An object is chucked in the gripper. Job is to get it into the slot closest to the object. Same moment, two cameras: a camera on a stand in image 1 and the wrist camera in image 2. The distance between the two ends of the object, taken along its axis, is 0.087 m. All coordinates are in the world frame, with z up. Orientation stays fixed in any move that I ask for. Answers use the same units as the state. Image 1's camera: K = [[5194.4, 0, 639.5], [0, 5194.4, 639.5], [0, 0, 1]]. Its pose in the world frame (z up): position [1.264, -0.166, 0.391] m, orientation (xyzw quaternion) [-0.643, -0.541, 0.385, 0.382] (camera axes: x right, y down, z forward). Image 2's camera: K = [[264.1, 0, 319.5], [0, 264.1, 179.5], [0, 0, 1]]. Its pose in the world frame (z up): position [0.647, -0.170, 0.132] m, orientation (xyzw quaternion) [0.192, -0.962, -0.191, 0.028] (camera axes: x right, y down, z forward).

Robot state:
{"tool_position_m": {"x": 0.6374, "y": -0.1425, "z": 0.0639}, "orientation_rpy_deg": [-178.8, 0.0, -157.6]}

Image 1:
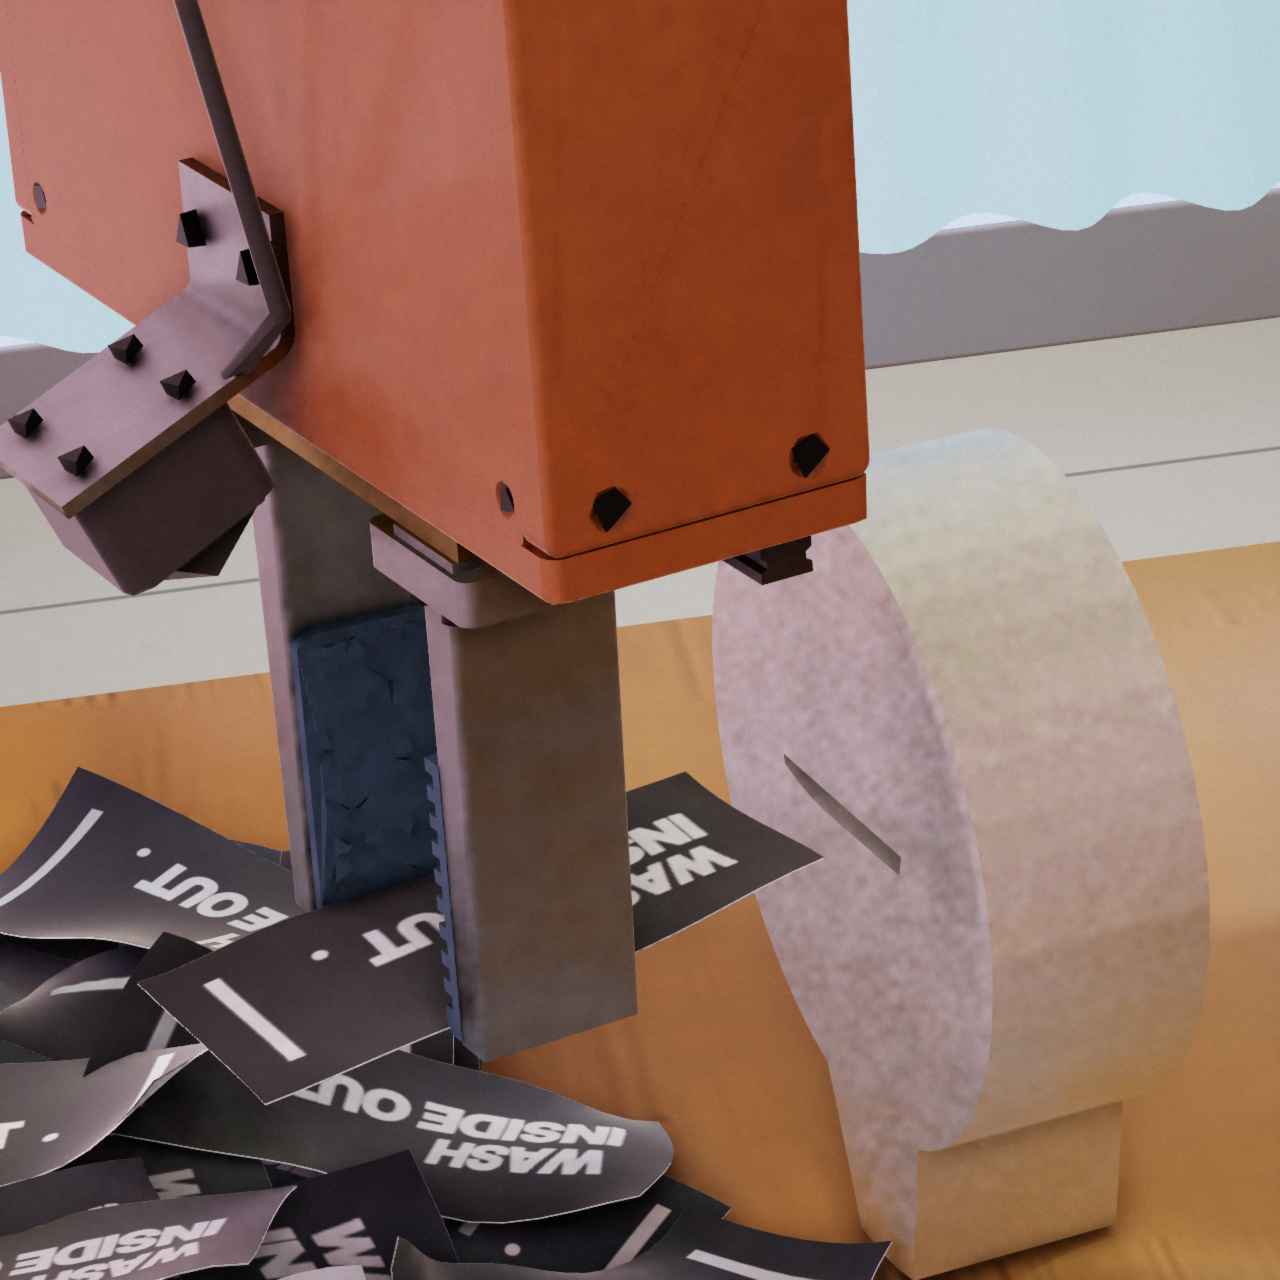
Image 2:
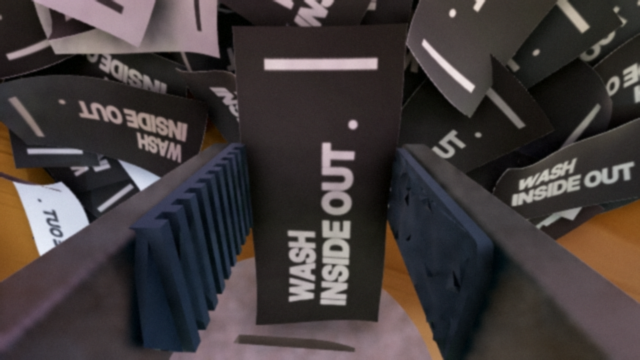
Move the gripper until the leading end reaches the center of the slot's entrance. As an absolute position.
{"x": 0.6409, "y": -0.1314, "z": 0.0643}
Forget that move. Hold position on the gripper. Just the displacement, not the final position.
{"x": 0.0000, "y": 0.0000, "z": 0.0000}
